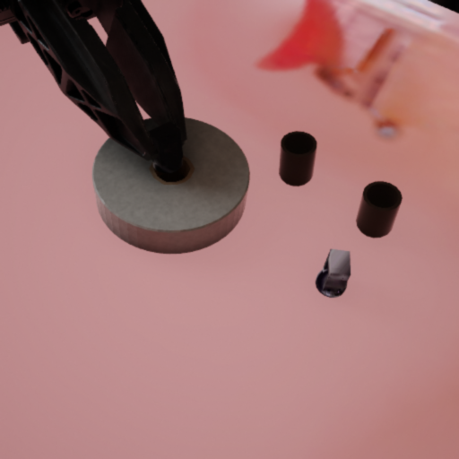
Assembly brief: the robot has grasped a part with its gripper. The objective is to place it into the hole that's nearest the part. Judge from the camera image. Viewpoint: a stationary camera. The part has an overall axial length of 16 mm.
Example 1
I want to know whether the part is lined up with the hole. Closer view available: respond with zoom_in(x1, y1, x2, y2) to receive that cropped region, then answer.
zoom_in(120, 100, 220, 200)
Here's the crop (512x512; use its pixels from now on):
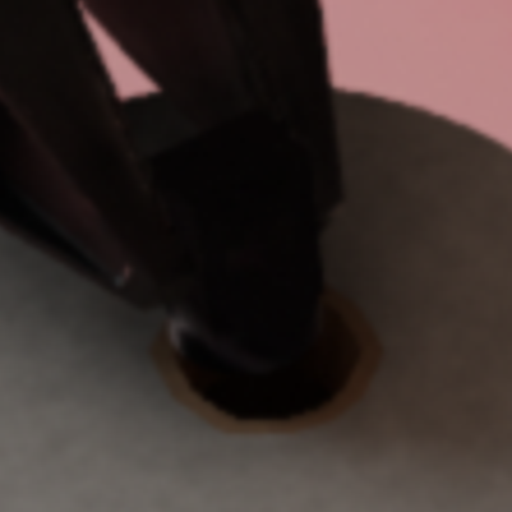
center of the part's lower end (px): x=246, y=328
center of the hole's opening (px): x=267, y=351
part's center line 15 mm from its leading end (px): x=226, y=168
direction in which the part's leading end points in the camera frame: [0.02, 0.68, 0.73]
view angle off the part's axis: 50°
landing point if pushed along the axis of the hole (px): x=247, y=358
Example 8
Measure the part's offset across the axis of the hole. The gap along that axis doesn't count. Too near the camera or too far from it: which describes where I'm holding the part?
Too near the camera.
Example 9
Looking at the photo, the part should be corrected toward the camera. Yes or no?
No
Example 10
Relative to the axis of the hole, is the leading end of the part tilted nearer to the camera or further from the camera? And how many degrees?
nearer, 6°
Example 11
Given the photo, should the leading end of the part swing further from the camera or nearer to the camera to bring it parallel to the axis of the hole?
further
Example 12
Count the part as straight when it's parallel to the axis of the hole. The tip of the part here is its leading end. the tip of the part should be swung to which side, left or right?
left
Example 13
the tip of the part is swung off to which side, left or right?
right
